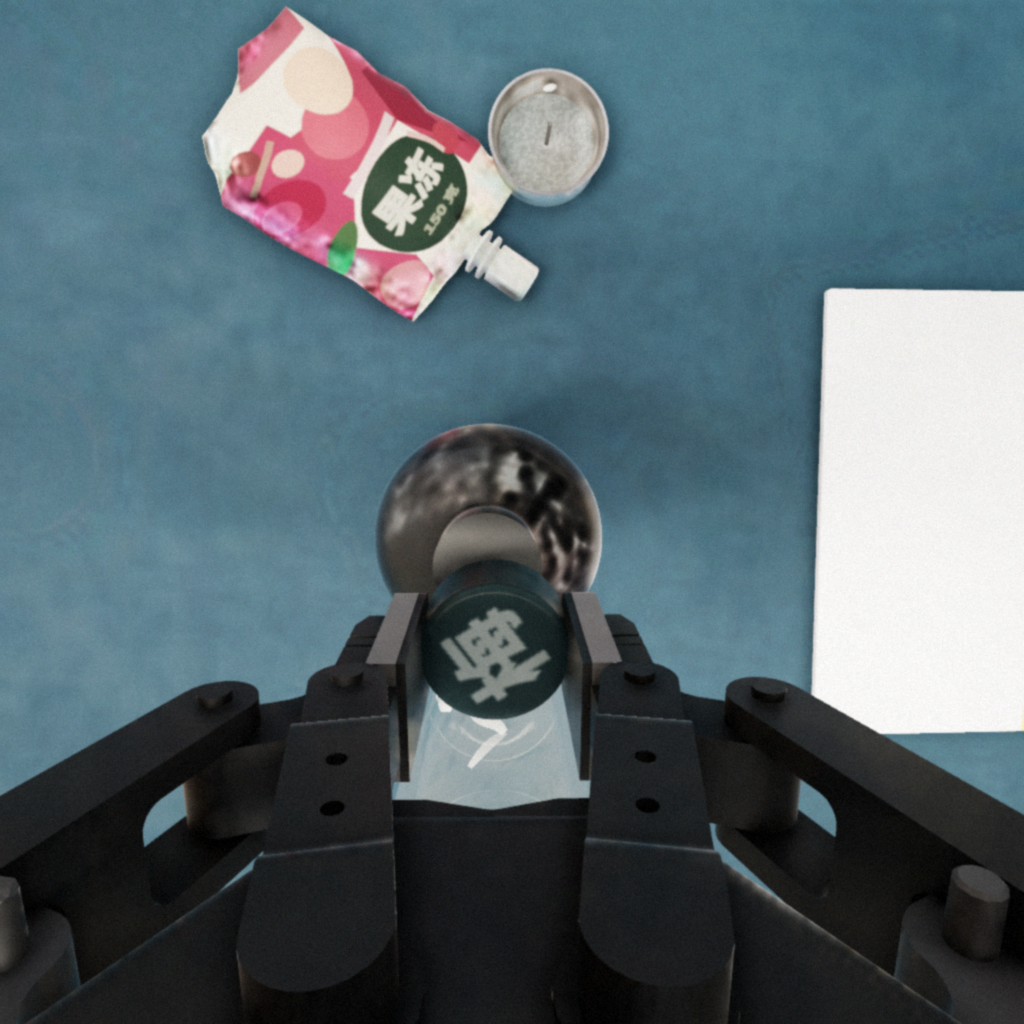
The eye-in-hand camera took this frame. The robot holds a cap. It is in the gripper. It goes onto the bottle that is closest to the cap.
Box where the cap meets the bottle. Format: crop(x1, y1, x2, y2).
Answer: crop(250, 490, 630, 870)
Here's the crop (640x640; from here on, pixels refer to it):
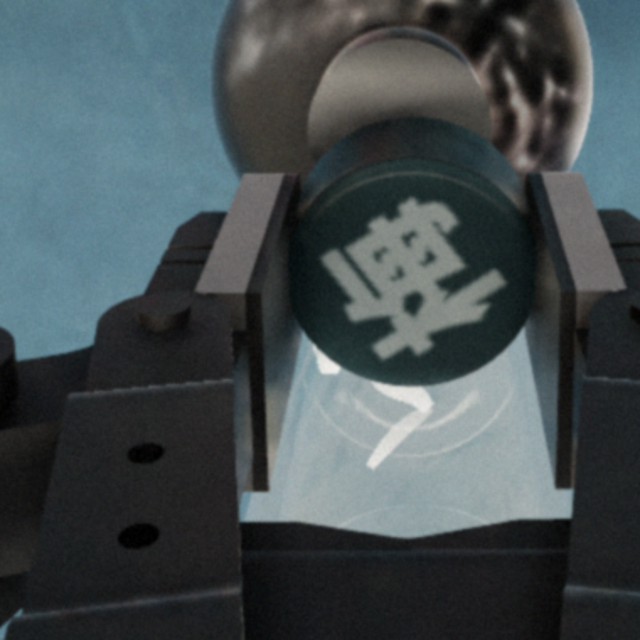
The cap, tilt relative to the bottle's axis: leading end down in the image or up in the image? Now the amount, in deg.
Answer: Up, 11 degrees
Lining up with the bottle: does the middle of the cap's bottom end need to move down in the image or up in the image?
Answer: Up
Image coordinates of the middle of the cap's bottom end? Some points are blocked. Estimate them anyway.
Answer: (413, 224)
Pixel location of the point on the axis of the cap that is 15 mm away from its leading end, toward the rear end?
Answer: (412, 281)
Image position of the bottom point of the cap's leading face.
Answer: (413, 327)
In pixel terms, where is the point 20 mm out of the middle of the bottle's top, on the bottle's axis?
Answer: (399, 160)
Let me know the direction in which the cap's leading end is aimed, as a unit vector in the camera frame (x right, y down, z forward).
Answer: [-0.01, -0.29, 0.96]
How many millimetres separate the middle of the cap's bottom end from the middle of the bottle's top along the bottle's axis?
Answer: Unclear when looking along the axis: probably 0 to 13 mm. A side view would help.
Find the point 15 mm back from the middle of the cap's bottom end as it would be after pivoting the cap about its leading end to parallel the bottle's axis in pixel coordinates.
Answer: (414, 256)
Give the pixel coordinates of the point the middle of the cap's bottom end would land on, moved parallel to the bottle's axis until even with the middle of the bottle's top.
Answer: (413, 216)
